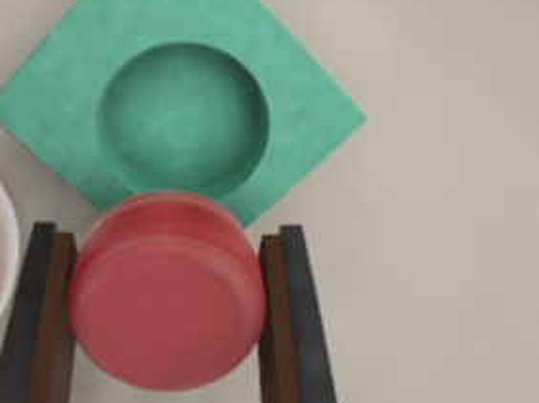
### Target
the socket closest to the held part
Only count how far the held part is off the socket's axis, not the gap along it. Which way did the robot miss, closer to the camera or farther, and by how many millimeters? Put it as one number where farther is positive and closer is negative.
+22.5 mm
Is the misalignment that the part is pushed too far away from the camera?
Yes
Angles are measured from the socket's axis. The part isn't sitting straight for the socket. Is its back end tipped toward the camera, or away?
Toward
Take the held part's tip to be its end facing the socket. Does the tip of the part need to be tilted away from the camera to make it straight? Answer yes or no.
no
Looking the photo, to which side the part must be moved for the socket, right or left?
Right
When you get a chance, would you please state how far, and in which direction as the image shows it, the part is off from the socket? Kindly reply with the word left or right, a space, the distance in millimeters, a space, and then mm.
left 2.4 mm
